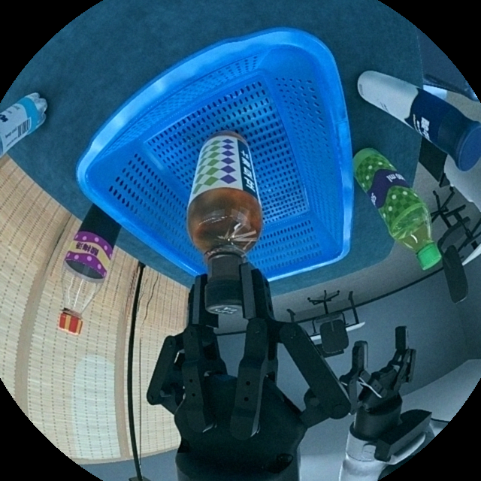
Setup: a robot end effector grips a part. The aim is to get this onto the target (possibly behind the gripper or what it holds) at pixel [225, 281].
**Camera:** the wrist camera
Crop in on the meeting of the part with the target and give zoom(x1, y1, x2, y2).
zoom(170, 230, 270, 330)
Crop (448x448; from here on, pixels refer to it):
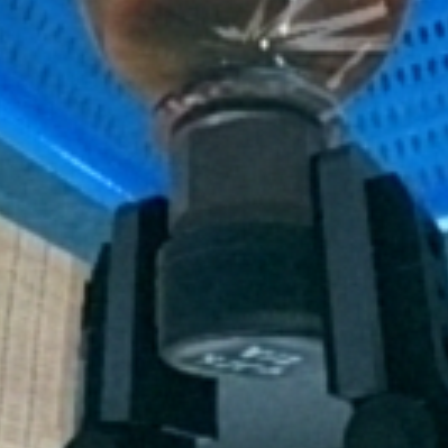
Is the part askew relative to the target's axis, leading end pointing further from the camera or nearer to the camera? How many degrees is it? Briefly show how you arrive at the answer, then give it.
Leading end at (255, 258)
10 mm back along its center line: (256, 319)
If it were straight, that would be at (256, 319)
The difference has a component of 0.5 px further from the camera
At about 2.08 px/mm, that's 0.5 / 2.08 = 0.2 mm
Its tail end leans asin(0.2 / 10) = 1° that way, so its leading end points nearer to the camera
Final answer: 1 degree nearer
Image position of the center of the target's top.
(249, 232)
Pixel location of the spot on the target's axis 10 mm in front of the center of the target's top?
(250, 293)
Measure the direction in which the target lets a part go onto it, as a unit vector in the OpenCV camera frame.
[-0.06, -0.80, 0.59]
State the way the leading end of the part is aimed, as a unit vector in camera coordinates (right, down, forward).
[-0.06, -0.82, 0.57]
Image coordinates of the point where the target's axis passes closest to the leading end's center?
(249, 249)
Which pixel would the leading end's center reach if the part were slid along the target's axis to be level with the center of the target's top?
(254, 240)
